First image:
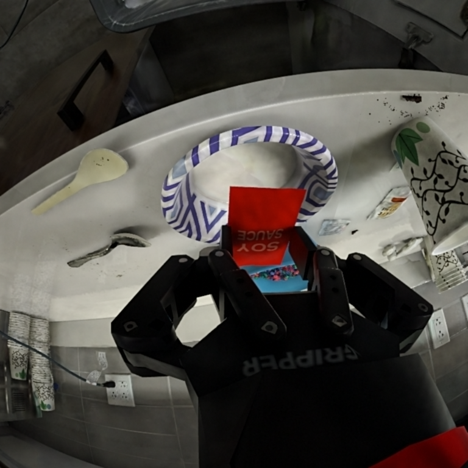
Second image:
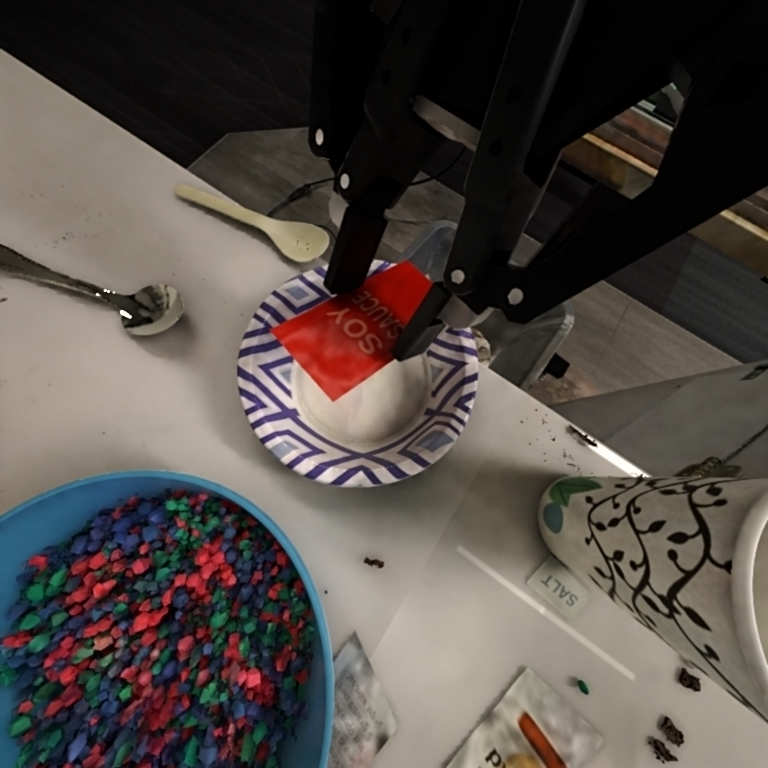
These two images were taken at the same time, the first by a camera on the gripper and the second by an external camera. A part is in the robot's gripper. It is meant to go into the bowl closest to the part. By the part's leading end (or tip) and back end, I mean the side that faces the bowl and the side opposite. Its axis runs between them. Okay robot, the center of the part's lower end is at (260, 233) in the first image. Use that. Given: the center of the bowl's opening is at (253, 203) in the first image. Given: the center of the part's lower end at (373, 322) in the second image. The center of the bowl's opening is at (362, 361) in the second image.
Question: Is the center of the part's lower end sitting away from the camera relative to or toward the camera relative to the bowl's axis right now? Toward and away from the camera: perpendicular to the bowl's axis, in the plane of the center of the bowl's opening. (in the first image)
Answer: toward

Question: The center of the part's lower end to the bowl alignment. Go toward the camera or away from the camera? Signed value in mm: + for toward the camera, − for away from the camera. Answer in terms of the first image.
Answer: -12

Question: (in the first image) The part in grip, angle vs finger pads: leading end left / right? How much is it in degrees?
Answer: Can't tell exactly from this view: probably between 28° left and 9° right. A closer look or another angle would help.

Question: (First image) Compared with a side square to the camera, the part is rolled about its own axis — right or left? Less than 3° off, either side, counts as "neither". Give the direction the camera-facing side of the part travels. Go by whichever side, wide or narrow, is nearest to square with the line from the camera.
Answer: right

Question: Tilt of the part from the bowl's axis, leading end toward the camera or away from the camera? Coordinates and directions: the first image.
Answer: away

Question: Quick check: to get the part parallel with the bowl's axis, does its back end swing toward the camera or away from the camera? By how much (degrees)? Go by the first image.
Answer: away, 12°
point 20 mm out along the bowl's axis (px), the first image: (258, 223)
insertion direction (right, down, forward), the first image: [-0.15, -0.88, 0.46]
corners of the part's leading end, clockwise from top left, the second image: (270, 331), (406, 261), (463, 314), (328, 406)
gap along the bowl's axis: 34 mm
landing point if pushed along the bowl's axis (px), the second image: (373, 346)
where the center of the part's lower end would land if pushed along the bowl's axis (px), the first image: (251, 195)
